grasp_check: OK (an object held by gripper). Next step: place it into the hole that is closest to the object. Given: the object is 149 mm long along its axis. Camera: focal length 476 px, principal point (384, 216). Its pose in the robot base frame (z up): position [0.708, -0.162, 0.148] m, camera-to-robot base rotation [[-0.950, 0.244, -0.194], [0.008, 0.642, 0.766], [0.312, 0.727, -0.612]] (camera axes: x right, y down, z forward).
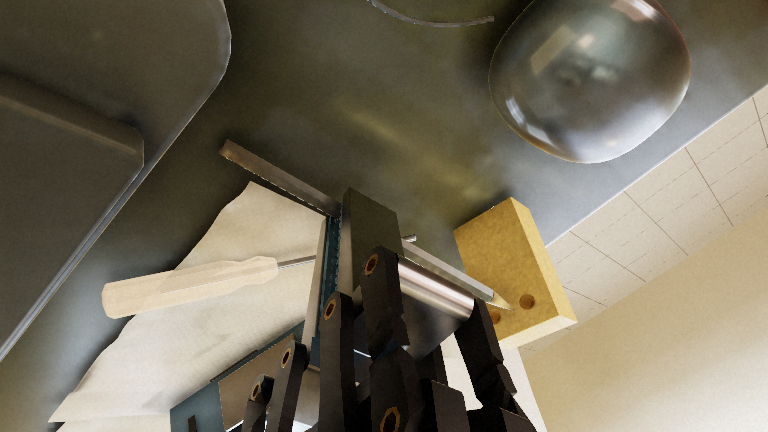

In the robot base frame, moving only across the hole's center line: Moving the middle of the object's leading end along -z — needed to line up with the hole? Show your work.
Move toward the bottom of the picture ≈ -6.0 mm, along [0.57, 0.54, 0.62]
Move to the far side ≈ -2.5 mm, along [0.45, 0.43, -0.78]
z: -6.0 × 0.62 + -2.5 × -0.78 = -1.8 mm
Final answer: yes

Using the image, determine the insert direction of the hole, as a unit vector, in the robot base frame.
[-0.69, 0.73, 0.00]

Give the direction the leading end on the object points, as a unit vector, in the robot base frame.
[-0.72, 0.57, 0.39]

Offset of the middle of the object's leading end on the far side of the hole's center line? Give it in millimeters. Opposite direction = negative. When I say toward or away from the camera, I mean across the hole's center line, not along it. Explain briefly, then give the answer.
Leading end at (514, 310), hole at (527, 301)
Gap along the axis ≈ 4.6 mm
Pushed straight in, it lands at (518, 311)
Its miss has a component of 4.8 px to the far side
Scale that way ≈ 1.95 px/mm
Offset = 4.8 / 1.95 = 2.5 mm
Final answer: 2.5

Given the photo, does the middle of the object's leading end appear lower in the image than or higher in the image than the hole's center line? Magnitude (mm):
lower, 6.0 mm

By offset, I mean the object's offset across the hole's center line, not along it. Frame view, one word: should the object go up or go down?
up

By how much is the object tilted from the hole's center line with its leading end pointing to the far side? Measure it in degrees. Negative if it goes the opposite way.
-23

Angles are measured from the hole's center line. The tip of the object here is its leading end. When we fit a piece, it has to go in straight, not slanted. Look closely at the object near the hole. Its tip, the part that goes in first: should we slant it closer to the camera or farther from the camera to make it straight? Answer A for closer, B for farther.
B

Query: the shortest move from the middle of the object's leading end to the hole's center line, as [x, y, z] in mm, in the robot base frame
[-4.5, -4.3, -1.8]

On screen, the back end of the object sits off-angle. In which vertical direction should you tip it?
Down
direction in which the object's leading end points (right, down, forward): [0.82, 0.47, 0.33]
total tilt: 25 degrees
